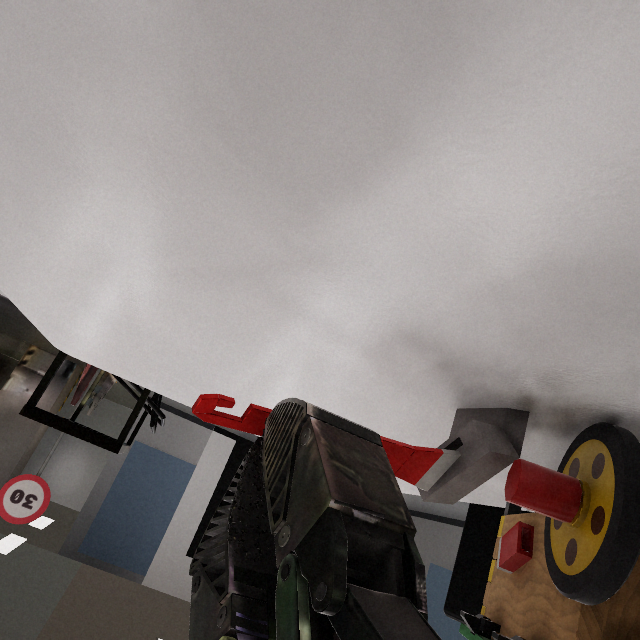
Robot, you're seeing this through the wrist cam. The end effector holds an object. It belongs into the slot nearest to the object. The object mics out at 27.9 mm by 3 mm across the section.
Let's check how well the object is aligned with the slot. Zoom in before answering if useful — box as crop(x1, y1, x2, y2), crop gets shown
crop(370, 390, 520, 540)
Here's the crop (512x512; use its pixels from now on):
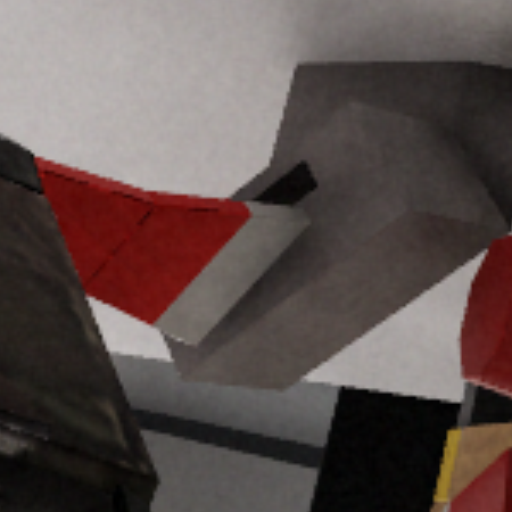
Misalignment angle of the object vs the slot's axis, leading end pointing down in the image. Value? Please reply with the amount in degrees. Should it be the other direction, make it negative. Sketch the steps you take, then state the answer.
Leading end at (247, 278)
30 mm back along its center line: (112, 241)
If it were straight, that would be at (113, 256)
The difference has a component of 14.6 px up in the image
At about 7.34 px/mm, that's 14.6 / 7.34 = 2.0 mm
Its tail end leans asin(2.0 / 30) = 4° that way, so its leading end points down in the image
Answer: 4
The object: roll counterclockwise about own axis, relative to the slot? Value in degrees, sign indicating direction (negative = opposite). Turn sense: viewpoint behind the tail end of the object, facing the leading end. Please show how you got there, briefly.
Across its leading end, its midline runs from (190, 340) to (307, 214)
Matched to the slot, that would run from (183, 325) to (315, 228)
So it's rolled about 11° counterclockwise
Answer: 11
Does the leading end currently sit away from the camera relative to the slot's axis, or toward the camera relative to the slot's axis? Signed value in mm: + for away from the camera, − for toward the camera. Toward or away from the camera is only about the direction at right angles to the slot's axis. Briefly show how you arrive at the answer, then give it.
Leading end at (247, 278), slot at (242, 226)
Gap along the axis ≈ 1.0 mm
Pushed straight in, it lands at (252, 279)
Its miss has a component of 15.4 px toward the camera
Scale that way ≈ 5.39 px/mm
Offset = 15.4 / 5.39 = 2.9 mm
Answer: -2.9
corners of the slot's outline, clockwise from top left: (171, 263), (304, 159), (318, 186), (182, 290)
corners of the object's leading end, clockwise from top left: (301, 206), (312, 221), (195, 348), (185, 332)
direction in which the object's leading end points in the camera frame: [0.77, 0.34, 0.54]
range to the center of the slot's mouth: 27.4 cm
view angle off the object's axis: 39°
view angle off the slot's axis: 38°
